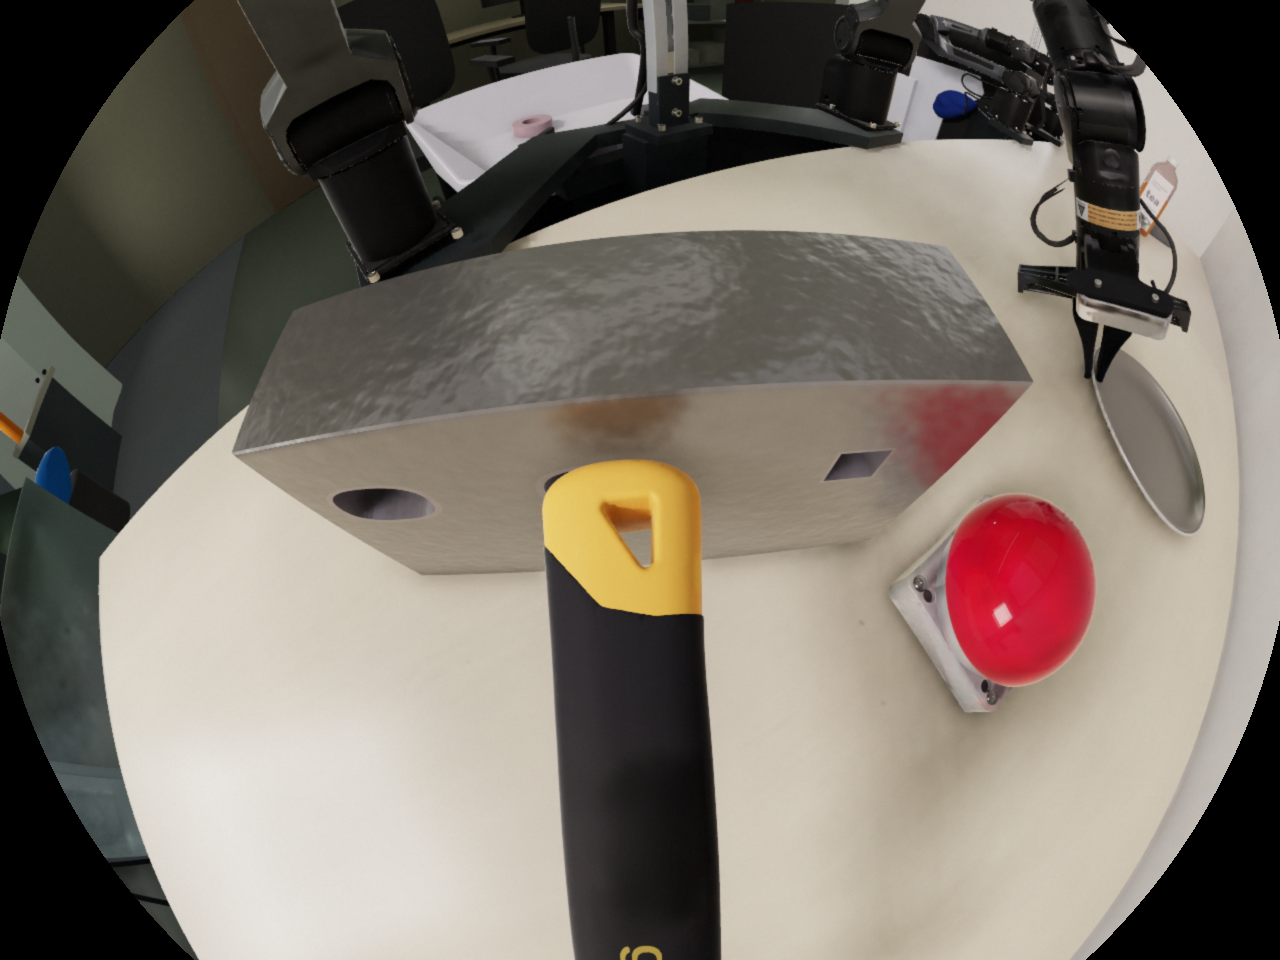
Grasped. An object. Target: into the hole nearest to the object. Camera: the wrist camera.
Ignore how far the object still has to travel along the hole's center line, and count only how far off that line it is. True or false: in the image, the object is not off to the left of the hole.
True
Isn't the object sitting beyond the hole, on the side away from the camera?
No
